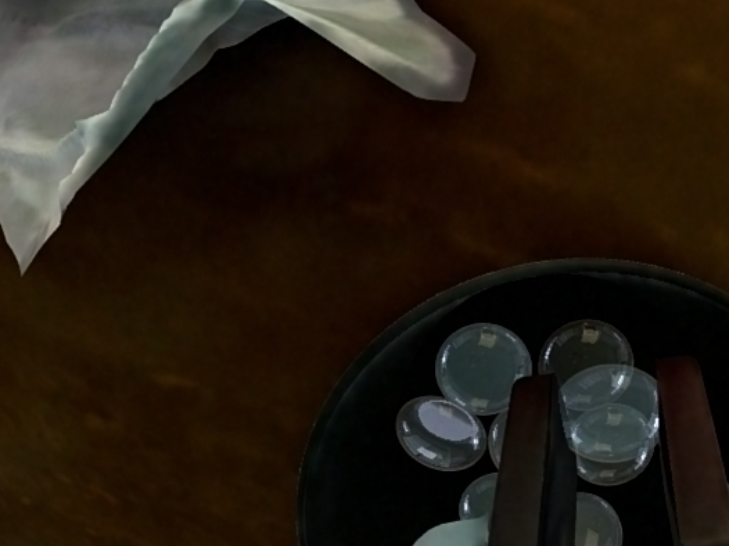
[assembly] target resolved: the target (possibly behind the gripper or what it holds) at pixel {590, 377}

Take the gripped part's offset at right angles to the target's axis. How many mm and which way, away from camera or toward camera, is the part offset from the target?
2.2 mm toward the camera.
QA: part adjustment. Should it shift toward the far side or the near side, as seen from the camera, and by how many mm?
Far side, 2.2 mm
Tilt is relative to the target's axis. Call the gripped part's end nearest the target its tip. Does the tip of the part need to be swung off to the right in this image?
No.
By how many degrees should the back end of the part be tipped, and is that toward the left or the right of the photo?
12°, toward the right.
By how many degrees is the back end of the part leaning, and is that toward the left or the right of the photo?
12°, toward the left.
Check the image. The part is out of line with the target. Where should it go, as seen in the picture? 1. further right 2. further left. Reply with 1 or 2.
2
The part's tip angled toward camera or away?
toward
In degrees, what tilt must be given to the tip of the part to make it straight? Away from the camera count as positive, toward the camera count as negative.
+12°
